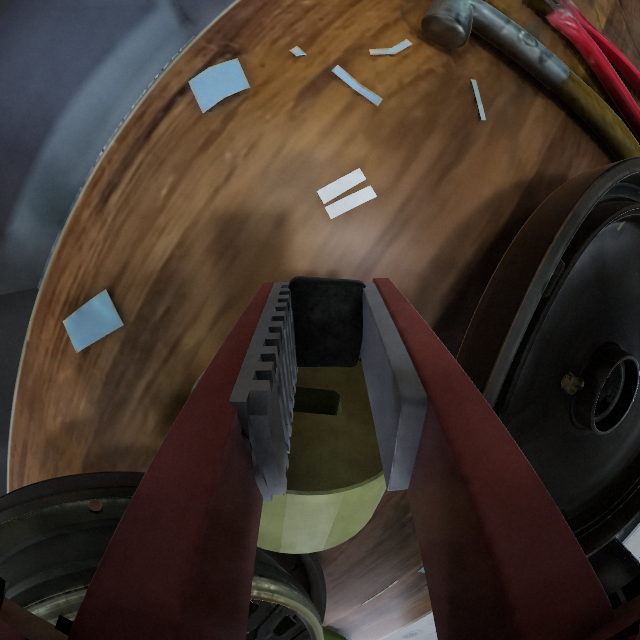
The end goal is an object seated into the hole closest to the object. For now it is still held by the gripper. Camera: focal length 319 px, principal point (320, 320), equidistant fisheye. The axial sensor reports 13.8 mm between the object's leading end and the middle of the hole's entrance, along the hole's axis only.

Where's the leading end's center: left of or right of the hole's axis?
right

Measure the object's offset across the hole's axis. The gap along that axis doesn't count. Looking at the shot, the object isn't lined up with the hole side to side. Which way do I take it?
Left

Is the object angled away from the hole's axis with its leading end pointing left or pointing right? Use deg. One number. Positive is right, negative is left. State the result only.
5.6

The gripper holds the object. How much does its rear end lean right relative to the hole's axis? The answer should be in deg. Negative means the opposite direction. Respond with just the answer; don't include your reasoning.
-5.6

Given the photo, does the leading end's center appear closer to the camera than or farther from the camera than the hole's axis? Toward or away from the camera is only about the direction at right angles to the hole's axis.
closer

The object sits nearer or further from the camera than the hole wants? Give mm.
Nearer, 2.8 mm.

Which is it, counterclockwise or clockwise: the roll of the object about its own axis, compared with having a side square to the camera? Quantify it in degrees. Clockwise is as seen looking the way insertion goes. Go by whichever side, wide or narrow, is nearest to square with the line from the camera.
2.9° counterclockwise

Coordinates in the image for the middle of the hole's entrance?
(302, 399)

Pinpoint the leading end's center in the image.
(325, 365)

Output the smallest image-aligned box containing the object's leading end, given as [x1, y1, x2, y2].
[292, 359, 357, 371]

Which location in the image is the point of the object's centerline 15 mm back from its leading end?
(328, 307)

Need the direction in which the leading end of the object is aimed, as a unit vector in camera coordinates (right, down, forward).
[-0.04, 0.90, 0.43]

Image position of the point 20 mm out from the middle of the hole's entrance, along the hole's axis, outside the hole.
(311, 334)

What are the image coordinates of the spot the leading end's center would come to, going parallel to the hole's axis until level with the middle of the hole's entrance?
(317, 408)

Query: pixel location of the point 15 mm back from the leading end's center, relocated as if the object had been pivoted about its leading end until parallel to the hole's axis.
(335, 308)

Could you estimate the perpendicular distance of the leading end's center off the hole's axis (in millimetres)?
5.2
